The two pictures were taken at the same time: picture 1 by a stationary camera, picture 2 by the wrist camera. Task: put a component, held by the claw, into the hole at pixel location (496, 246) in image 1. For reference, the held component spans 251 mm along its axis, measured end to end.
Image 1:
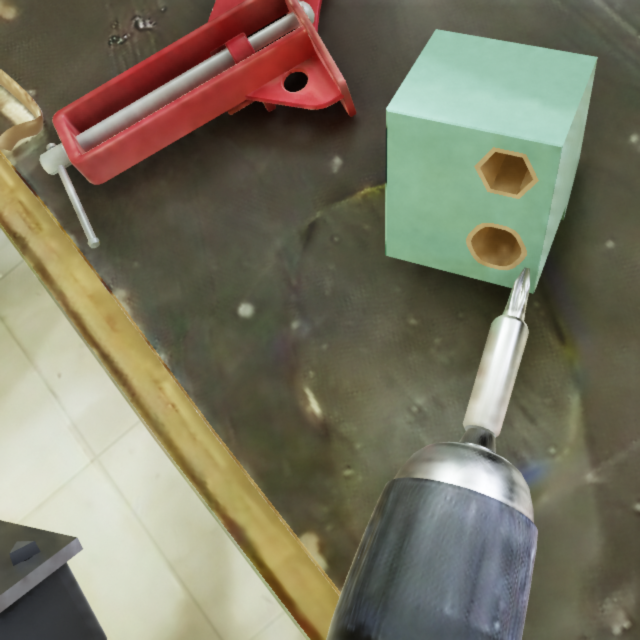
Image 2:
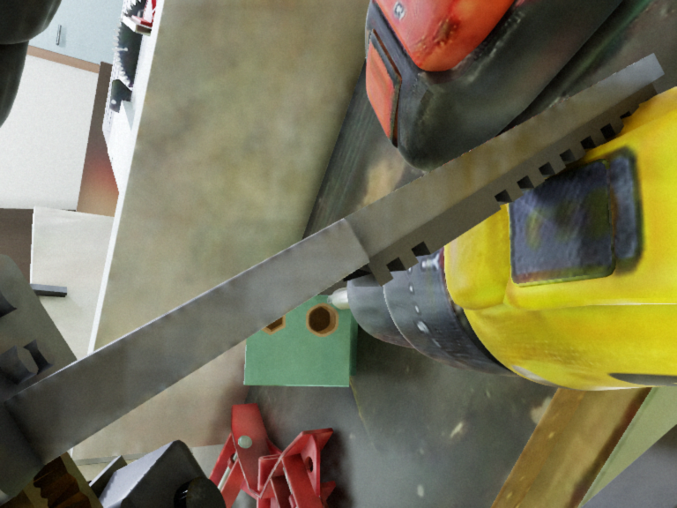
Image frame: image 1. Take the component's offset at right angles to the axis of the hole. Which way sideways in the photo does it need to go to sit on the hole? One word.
left
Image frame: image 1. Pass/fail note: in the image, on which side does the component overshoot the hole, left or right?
Right
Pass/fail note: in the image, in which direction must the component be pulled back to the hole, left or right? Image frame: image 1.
Left
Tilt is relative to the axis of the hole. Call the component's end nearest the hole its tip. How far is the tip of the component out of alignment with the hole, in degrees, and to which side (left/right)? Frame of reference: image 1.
5 degrees, left
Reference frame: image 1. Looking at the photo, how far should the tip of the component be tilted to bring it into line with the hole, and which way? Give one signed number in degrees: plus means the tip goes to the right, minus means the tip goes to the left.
5°
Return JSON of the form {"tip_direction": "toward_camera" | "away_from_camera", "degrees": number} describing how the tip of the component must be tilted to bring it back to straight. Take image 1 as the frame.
{"tip_direction": "away_from_camera", "degrees": 13}
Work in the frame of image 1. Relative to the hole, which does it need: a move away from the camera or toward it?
toward
